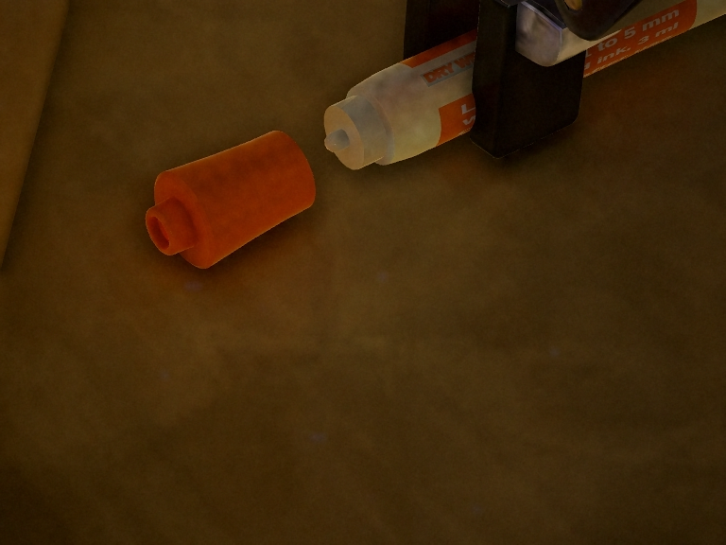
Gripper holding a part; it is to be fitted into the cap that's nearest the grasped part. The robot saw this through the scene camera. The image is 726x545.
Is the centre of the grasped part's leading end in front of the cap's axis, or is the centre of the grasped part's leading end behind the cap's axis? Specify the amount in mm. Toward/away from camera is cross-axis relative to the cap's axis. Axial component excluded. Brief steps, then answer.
Leading end at (326, 145), cap at (290, 169)
Gap along the axis ≈ 8.3 mm
Pushed straight in, it lands at (290, 163)
Its miss has a component of 3.1 px toward the viewer
Scale that way ≈ 2.52 px/mm
Offset = 3.1 / 2.52 = 1.2 mm
Answer: In front, 1.2 mm

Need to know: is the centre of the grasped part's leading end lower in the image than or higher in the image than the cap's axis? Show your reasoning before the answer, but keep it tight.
Leading end at (326, 145), cap at (290, 169)
Gap along the axis ≈ 8.3 mm
Pushed straight in, it lands at (290, 163)
Its miss has a component of 5.9 px toward the top of the picture
Scale that way ≈ 5.52 px/mm
Offset = 5.9 / 5.52 = 1.1 mm
Answer: Higher

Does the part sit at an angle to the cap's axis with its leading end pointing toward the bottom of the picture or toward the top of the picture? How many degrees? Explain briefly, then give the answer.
Leading end at (326, 145)
30 mm back along its center line: (455, 87)
If it were straight, that would be at (452, 85)
The difference has a component of 3.0 px toward the bottom of the picture
At about 5.29 px/mm, that's 3.0 / 5.29 = 0.6 mm
Its tail end leans asin(0.6 / 30) = 1° that way, so its leading end points toward the top of the picture
Answer: Up, 1°
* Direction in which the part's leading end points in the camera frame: [-0.81, 0.39, -0.44]
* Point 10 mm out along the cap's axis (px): (333, 148)
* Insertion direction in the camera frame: [-0.79, 0.41, -0.46]
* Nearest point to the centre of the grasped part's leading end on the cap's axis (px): (326, 152)
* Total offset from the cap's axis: 1.6 mm
